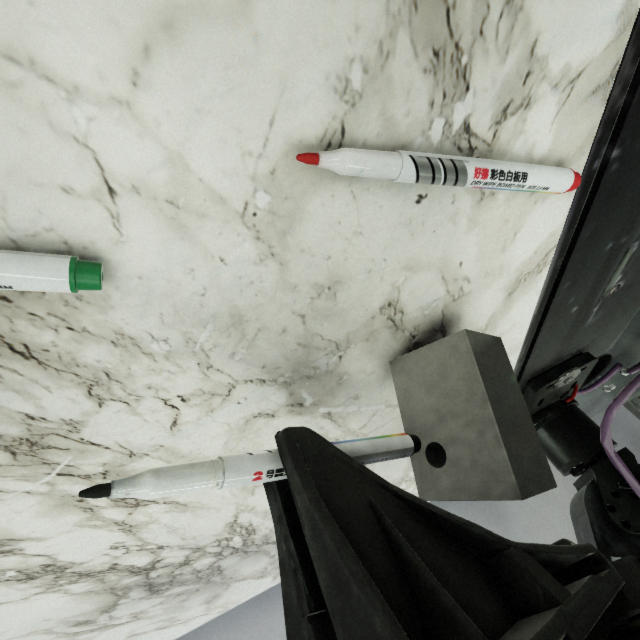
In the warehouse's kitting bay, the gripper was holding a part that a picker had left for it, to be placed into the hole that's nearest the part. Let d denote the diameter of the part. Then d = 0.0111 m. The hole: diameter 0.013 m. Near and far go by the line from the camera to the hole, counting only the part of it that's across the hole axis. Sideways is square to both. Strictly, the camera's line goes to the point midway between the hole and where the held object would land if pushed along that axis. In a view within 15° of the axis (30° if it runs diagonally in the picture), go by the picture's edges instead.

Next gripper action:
Move the part 7 mm down in the image and 3 mm farther from the camera. Then push it straight in.
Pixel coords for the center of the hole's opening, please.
(435, 454)
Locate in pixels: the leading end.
(414, 443)
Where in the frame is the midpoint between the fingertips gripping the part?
(307, 445)
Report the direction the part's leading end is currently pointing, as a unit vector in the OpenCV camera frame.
[0.80, 0.13, 0.59]
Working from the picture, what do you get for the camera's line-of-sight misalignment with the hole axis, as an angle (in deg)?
36°
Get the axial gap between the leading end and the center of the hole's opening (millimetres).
19 mm
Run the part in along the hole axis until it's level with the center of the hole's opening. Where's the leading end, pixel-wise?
(437, 440)
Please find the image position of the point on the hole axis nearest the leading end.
(412, 458)
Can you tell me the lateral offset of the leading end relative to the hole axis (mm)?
7 mm
